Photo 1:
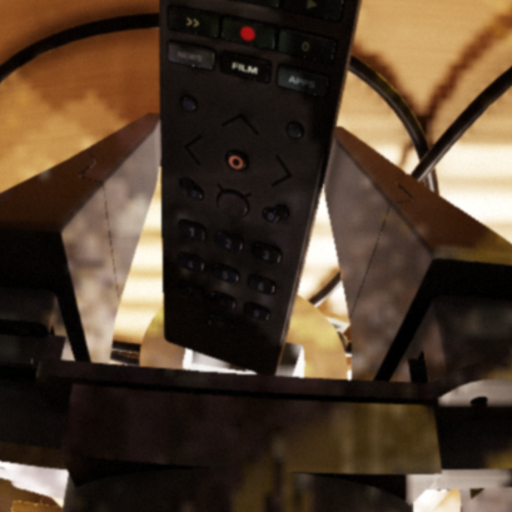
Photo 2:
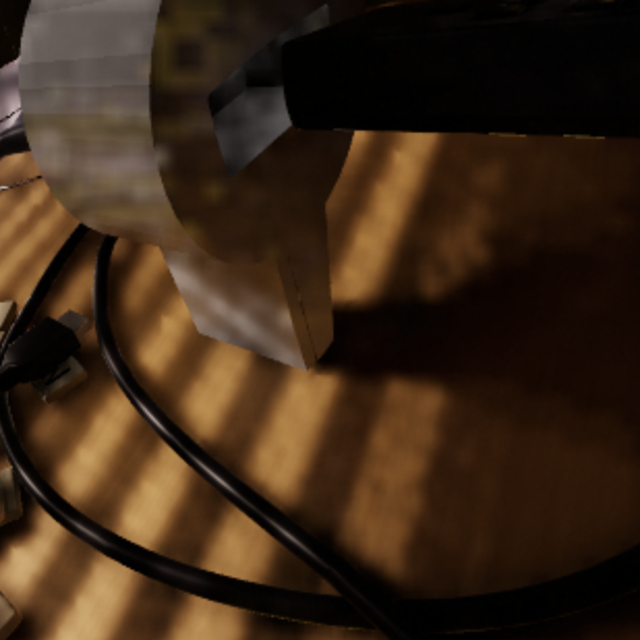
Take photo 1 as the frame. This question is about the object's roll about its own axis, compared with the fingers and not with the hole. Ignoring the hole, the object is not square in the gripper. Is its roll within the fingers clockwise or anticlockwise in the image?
Clockwise
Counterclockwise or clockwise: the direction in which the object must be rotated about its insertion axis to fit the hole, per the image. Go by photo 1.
counterclockwise
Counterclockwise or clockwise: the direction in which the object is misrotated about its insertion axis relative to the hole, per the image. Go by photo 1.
clockwise
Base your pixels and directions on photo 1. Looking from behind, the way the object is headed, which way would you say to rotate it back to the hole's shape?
Counterclockwise.
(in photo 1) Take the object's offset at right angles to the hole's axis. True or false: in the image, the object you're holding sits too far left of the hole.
True
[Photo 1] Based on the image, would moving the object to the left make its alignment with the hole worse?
Yes
